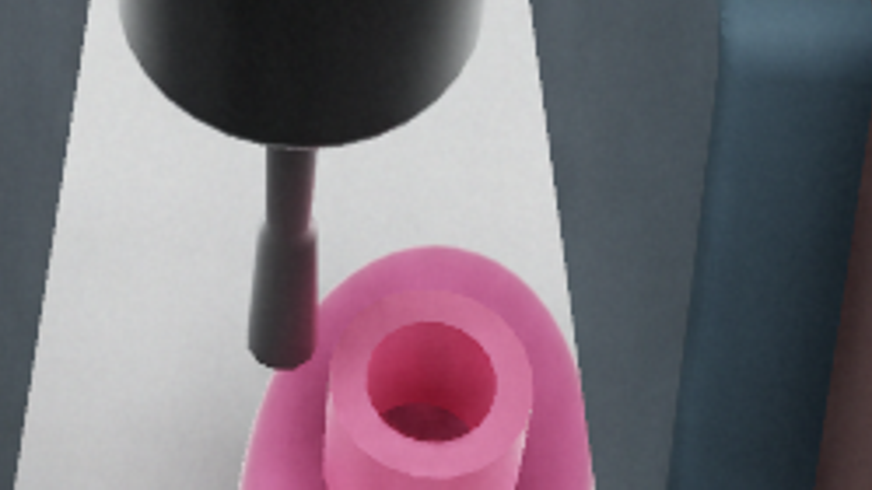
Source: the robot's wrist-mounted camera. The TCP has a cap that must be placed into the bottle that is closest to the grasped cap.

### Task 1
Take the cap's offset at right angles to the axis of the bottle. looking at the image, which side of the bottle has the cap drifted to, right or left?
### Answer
left
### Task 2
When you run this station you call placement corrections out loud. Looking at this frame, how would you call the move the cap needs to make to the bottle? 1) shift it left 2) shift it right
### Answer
2
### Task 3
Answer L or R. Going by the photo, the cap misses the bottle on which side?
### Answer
L
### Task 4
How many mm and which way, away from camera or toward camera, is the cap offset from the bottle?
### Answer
1.2 mm away from the camera.
